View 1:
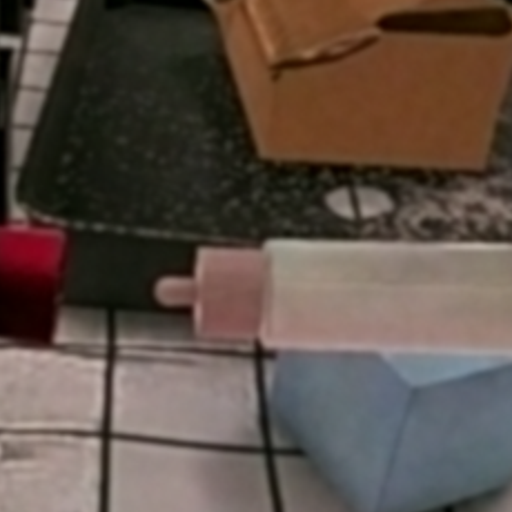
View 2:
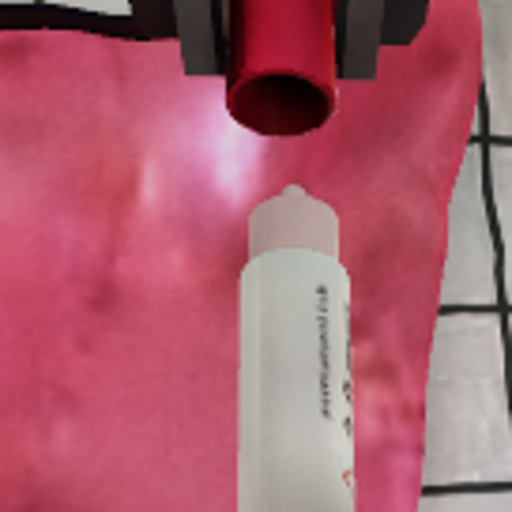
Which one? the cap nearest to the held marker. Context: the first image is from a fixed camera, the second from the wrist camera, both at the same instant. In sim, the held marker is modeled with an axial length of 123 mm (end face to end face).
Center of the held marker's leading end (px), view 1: [155, 290]
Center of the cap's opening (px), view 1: [59, 289]
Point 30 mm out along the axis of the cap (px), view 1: [273, 308]
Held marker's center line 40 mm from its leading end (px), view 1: [443, 297]
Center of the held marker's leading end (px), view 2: [293, 187]
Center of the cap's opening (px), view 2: [280, 105]
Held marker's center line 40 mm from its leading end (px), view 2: [296, 437]
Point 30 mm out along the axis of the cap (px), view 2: [280, 290]
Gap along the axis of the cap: 1.34 cm
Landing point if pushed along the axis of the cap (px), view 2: [293, 106]
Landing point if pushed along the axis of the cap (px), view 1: [61, 282]
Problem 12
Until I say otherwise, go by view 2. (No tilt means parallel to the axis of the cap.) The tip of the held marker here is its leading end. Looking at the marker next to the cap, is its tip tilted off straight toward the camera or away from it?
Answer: Its tip is tilted off away from the camera.
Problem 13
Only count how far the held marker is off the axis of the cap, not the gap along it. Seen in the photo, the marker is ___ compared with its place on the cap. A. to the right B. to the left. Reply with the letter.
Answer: A
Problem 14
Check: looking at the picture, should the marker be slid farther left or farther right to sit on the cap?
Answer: Farther left
